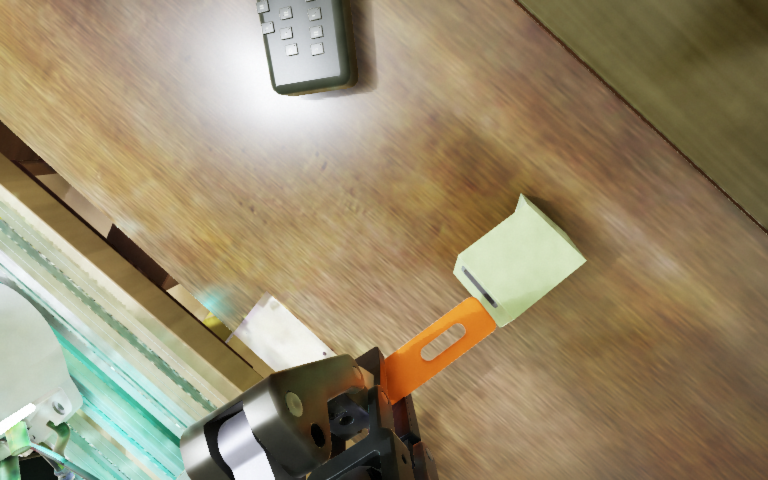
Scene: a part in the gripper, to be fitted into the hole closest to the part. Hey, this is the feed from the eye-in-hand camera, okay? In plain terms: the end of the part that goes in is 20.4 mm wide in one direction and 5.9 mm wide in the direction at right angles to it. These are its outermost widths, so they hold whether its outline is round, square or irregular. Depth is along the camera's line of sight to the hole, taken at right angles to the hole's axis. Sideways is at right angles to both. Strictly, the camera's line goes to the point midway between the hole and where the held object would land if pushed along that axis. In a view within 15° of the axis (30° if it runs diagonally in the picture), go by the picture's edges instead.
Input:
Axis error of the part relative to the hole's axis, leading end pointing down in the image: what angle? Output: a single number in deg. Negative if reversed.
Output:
1
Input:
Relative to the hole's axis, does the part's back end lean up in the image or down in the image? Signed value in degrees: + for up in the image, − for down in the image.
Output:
1
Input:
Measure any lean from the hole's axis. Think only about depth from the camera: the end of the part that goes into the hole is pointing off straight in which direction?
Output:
Toward the camera
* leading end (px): (485, 310)
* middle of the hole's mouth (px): (478, 286)
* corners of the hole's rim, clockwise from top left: (465, 268), (495, 302), (492, 305), (463, 272)
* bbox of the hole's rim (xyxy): [463, 268, 495, 305]
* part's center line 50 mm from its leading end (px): (406, 369)
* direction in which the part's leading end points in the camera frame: [0.81, -0.58, 0.06]
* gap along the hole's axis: 0.006 m
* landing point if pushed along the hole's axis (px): (494, 303)
